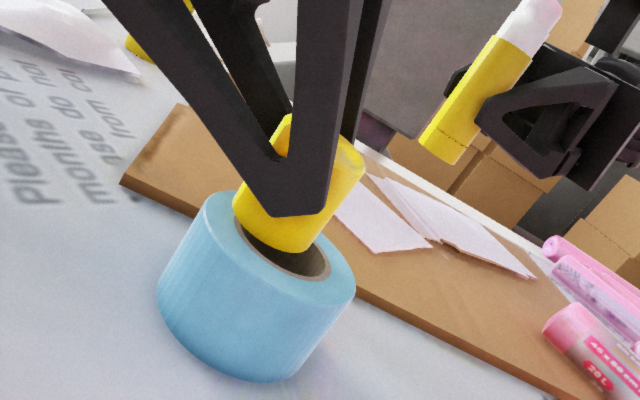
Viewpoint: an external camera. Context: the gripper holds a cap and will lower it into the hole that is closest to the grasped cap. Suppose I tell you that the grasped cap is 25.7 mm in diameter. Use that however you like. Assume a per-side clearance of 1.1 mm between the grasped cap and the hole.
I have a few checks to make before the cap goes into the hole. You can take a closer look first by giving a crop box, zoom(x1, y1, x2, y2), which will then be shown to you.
zoom(170, 130, 360, 320)
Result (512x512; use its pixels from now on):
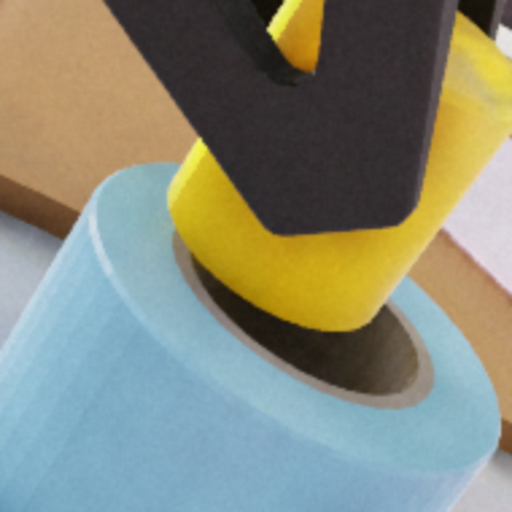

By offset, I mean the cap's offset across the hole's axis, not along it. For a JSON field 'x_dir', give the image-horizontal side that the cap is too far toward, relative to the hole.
left

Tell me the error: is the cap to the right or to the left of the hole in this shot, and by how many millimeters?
To the left, 6.2 millimeters

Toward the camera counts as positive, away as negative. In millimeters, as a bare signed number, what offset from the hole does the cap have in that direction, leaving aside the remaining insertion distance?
-2.6

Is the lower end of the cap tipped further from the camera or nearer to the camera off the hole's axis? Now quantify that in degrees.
5° further

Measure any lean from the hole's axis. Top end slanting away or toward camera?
toward

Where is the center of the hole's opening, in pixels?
[307, 303]

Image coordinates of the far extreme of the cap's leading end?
[308, 201]

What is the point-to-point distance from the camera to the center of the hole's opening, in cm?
14.0 cm

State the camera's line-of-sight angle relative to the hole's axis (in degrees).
65

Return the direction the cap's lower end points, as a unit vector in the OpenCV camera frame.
[-0.54, 0.74, 0.39]

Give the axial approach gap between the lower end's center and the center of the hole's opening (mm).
2.6

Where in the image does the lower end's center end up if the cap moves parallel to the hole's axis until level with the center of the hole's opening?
[264, 263]

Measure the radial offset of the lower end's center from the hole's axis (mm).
6.7
